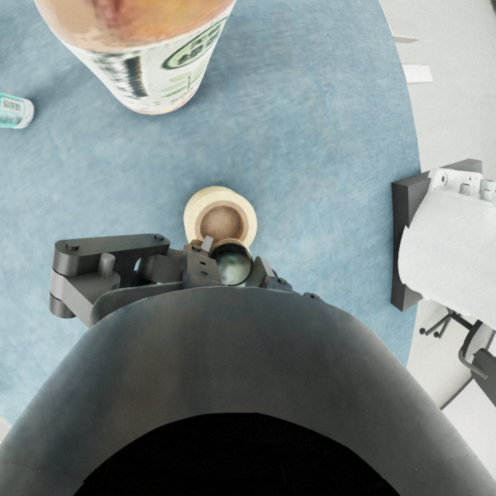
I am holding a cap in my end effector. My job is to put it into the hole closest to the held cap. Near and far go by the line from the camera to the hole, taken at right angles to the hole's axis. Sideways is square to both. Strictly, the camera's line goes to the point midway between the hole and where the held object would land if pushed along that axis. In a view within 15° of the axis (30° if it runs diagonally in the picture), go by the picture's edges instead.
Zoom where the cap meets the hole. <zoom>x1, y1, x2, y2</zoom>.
<zoom>140, 160, 300, 320</zoom>
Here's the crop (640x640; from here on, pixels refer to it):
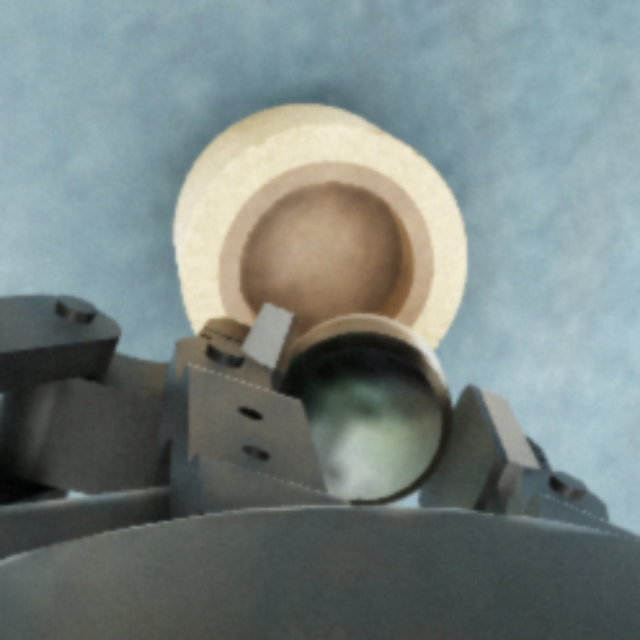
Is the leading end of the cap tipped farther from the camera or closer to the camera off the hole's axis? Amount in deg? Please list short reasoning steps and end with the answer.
Leading end at (360, 398)
10 mm back along its center line: (361, 418)
If it were straight, that would be at (373, 422)
The difference has a component of 9.3 px closer to the camera
At about 5.5 px/mm, that's 9.3 / 5.5 = 1.7 mm
Its tail end leans asin(1.7 / 10) = 10° that way, so its leading end points farther from the camera
Final answer: farther, 10°
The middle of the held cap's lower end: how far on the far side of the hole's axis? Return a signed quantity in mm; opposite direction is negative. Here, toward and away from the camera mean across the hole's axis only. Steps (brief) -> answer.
Leading end at (360, 398), hole at (328, 270)
Gap along the axis ≈ 15.4 mm
Pushed straight in, it lands at (342, 366)
Its miss has a component of 89.9 px farther from the camera
Scale that way ≈ 5.14 px/mm
Offset = 89.9 / 5.14 = 17.5 mm
Final answer: +17.5
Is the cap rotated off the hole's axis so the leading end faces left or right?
right
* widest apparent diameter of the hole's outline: 179 px
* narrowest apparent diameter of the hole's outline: 167 px
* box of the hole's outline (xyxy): [239, 182, 413, 353]
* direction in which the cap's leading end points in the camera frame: [-0.08, -0.27, 0.96]
